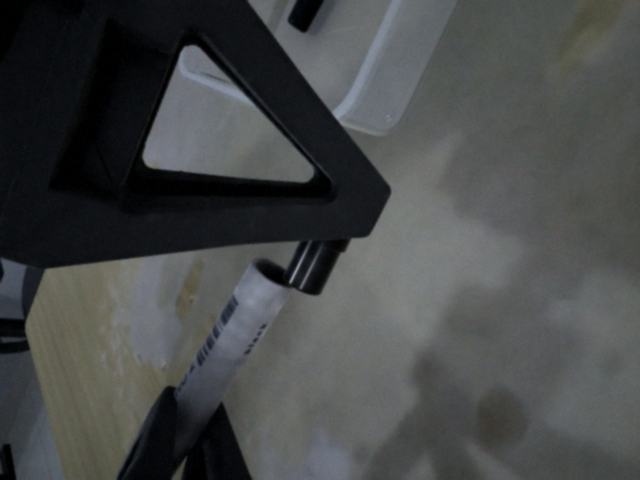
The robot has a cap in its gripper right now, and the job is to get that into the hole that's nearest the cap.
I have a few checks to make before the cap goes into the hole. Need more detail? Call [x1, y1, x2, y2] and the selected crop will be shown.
[220, 220, 350, 350]
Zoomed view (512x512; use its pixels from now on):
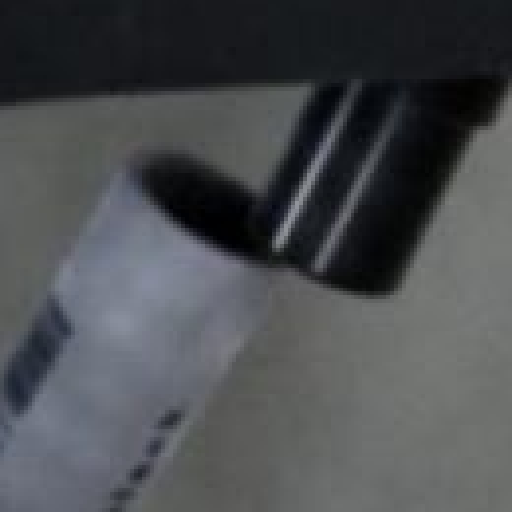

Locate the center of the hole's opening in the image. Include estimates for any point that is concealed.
(215, 205)

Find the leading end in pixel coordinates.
(322, 259)

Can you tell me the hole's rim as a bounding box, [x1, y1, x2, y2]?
[140, 154, 287, 258]

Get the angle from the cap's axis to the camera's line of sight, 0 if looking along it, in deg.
73°

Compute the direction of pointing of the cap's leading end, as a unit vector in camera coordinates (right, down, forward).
[-0.42, 0.89, 0.18]

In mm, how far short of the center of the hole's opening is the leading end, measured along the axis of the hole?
1 mm

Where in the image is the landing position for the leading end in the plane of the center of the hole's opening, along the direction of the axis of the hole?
(313, 272)

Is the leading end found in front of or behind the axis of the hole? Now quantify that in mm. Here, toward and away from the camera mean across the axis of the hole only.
in front, 1 mm

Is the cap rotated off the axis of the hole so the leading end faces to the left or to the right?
right

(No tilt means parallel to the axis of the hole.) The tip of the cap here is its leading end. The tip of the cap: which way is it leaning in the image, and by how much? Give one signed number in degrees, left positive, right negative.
-7°

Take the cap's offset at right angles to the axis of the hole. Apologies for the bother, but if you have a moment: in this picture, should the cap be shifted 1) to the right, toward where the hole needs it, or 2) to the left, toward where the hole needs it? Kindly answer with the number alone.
2

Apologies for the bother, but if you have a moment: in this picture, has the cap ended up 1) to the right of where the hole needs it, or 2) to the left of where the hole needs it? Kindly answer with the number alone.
1

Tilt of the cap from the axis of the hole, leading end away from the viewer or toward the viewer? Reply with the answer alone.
toward

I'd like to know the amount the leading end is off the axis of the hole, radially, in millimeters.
9 mm
